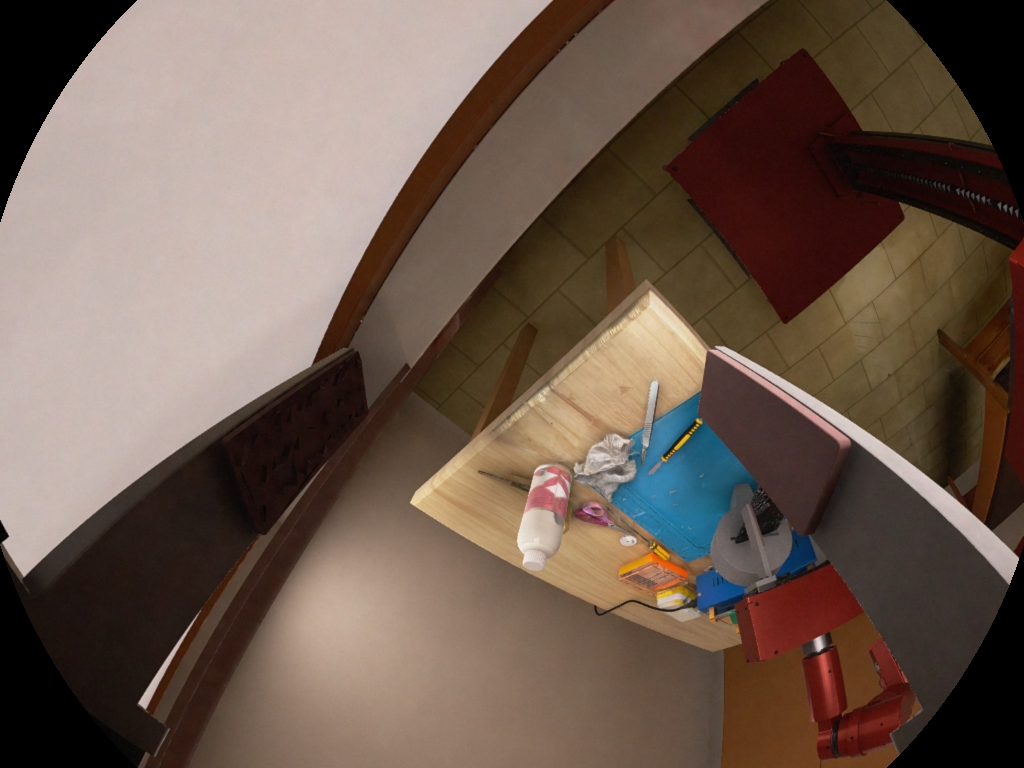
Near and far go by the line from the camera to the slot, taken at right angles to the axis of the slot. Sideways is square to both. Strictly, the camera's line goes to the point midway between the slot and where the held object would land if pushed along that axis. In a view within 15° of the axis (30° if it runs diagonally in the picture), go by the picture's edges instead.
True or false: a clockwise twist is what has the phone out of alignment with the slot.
False

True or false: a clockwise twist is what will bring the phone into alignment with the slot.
True
